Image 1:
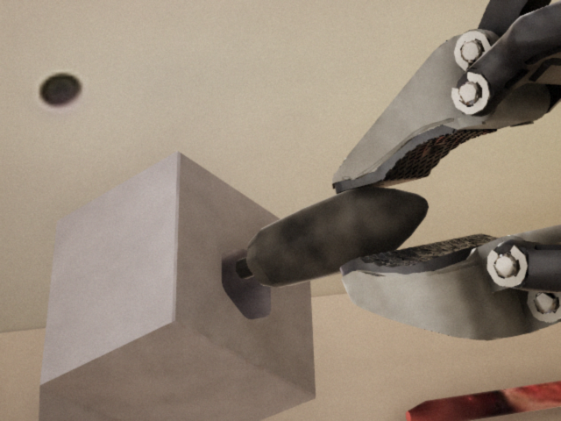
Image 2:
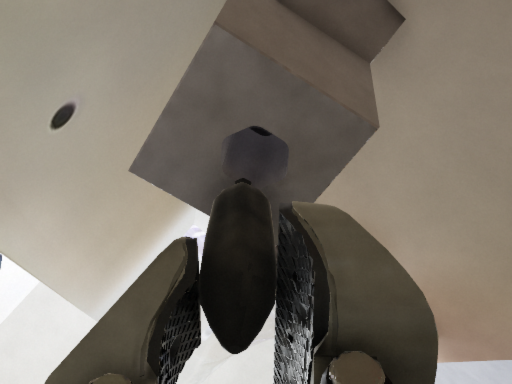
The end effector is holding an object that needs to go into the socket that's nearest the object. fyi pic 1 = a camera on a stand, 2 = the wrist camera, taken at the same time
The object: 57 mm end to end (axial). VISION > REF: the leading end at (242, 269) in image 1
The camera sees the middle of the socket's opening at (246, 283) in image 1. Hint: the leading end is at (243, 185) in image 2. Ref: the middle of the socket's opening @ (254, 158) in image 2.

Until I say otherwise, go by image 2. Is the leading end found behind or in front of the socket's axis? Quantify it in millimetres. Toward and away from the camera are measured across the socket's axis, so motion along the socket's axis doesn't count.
behind, 7 mm
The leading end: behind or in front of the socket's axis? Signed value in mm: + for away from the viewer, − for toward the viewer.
+7
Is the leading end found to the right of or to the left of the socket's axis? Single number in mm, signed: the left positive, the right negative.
+2
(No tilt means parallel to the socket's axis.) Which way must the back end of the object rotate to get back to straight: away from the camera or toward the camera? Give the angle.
Toward the camera, 3°
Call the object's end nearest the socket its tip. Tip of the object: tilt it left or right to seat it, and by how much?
Right by 6°
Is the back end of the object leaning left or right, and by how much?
Right, 6°
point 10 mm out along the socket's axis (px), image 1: (275, 269)
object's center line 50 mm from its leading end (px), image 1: (400, 212)
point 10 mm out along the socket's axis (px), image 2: (250, 177)
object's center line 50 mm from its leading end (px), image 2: (236, 323)
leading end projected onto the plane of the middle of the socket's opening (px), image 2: (245, 177)
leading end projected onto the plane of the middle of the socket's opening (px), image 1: (228, 276)
